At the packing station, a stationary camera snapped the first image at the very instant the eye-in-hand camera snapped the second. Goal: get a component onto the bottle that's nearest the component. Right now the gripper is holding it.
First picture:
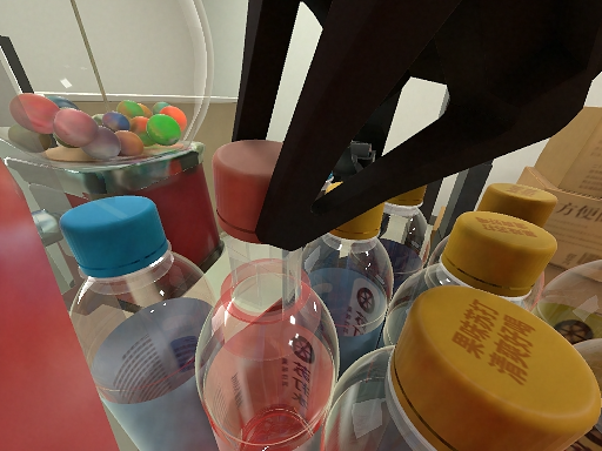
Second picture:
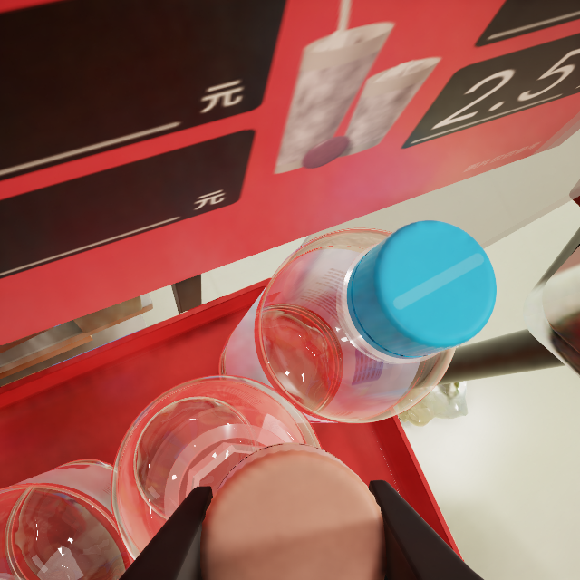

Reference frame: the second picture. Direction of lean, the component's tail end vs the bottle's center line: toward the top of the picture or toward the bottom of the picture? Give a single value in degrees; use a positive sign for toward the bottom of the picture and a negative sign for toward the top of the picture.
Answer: 1
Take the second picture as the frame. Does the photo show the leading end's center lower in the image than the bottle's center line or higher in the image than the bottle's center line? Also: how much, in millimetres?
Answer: lower, 3 mm
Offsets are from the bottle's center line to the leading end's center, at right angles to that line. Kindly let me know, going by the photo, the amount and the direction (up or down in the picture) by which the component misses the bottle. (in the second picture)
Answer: Down, 3 mm
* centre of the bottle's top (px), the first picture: x=264, y=241
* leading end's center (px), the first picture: x=264, y=214
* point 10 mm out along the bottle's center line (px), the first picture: x=262, y=213
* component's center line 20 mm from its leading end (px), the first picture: x=265, y=156
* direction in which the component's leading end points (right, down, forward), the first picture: [-0.12, 0.79, 0.60]
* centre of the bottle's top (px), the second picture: x=248, y=507
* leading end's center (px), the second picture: x=290, y=525
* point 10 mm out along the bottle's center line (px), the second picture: x=256, y=515
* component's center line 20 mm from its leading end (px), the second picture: x=294, y=549
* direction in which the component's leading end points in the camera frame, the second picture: [-0.03, 0.20, 0.98]
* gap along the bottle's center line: 6 mm
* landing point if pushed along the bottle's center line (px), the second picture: x=283, y=520
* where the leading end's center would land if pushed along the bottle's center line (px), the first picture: x=264, y=230
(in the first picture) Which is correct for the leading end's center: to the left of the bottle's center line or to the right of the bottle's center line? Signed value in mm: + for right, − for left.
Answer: 0
